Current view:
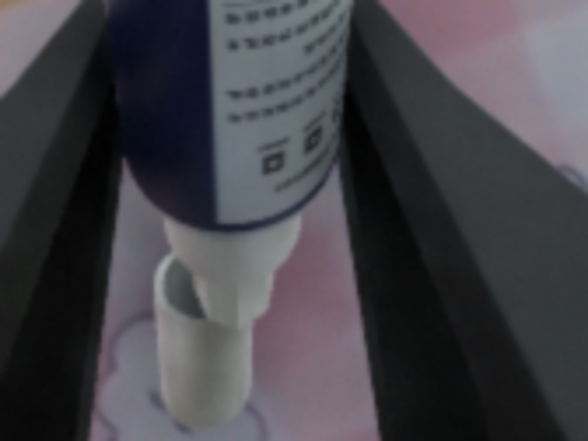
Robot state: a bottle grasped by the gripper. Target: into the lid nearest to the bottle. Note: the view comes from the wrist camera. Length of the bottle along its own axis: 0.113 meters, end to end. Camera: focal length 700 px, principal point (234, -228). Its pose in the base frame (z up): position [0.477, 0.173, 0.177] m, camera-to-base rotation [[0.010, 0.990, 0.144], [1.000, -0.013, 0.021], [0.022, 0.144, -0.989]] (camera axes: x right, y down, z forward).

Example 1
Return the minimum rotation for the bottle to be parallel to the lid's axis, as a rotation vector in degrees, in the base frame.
[0, -19, 0]

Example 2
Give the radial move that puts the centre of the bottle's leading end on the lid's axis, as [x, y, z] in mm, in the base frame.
[0.0, -5.5, -6.0]

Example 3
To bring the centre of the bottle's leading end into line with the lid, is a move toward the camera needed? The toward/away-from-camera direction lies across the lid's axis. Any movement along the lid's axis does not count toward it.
No

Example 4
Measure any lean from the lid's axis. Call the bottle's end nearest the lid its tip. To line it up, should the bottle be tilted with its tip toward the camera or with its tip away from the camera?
Tilt it 18.8° with its tip toward the camera.

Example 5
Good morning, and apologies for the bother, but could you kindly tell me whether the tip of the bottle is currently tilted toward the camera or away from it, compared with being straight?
Away

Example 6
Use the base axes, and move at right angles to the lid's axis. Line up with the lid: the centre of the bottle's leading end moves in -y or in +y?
-y

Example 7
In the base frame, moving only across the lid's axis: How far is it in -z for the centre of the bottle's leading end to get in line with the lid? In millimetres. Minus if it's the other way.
6.0
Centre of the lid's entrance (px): (204, 280)
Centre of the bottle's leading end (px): (234, 283)
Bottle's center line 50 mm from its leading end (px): (230, 89)
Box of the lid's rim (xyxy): [163, 246, 246, 318]
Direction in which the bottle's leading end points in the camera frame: [0.01, 0.89, 0.46]
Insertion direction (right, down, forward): [0.01, 0.99, 0.15]
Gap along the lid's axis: 5.0 mm
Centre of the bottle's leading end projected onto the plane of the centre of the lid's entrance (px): (234, 308)
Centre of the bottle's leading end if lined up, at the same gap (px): (203, 256)
